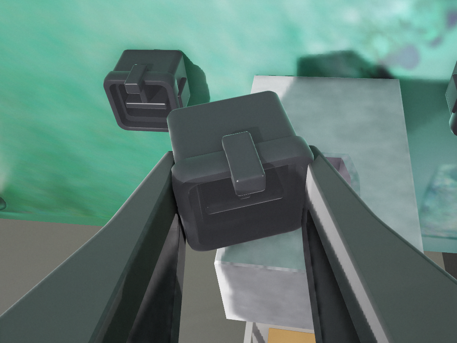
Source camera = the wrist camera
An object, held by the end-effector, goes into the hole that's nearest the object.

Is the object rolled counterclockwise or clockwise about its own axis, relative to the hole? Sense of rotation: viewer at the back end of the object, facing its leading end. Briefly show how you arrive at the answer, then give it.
Across its leading end, its midline runs from [187, 218] to [290, 195]
Matched to the hole, that would run from [188, 202] to [293, 212]
So it's rolled about 22° counterclockwise
Final answer: counterclockwise
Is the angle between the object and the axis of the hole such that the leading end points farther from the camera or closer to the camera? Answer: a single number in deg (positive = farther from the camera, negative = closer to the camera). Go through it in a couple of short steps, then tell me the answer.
If it were straight, the object would be seen about 37° from end-on
It's seen about 36° from end-on
Its back end leans 37 - 36 = 1° closer to the camera, so its leading end points farther from the camera
Final answer: 1
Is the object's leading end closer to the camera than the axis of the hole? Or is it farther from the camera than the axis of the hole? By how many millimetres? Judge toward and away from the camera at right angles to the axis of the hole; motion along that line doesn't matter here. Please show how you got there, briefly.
Leading end at [239, 207], hole at [300, 181]
Gap along the axis ≈ 21.8 mm
Pushed straight in, it lands at [244, 250]
Its miss has a component of 68.1 px closer to the camera
Scale that way ≈ 2.53 px/mm
Offset = 68.1 / 2.53 = 26.9 mm
Final answer: 26.9 mm closer
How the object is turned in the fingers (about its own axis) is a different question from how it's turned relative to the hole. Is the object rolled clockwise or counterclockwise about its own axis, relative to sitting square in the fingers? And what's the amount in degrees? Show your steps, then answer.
Across its leading end, its midline runs from [187, 218] to [290, 195]
Square in the fingers, that would run from [187, 209] to [293, 205]
So it's rolled about 13° counterclockwise
Final answer: 13 degrees counterclockwise
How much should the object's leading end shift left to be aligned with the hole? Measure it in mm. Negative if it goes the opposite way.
-18.2
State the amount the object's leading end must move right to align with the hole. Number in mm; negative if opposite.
18.2
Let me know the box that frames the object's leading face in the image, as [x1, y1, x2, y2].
[189, 168, 302, 254]
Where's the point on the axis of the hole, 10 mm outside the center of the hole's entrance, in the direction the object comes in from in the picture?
[301, 161]
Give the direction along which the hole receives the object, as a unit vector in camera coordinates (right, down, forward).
[0.09, 0.66, 0.74]
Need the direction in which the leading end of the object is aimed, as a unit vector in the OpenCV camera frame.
[0.07, 0.65, 0.75]
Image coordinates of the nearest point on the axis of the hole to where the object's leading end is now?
[302, 135]
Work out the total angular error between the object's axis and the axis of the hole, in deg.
1
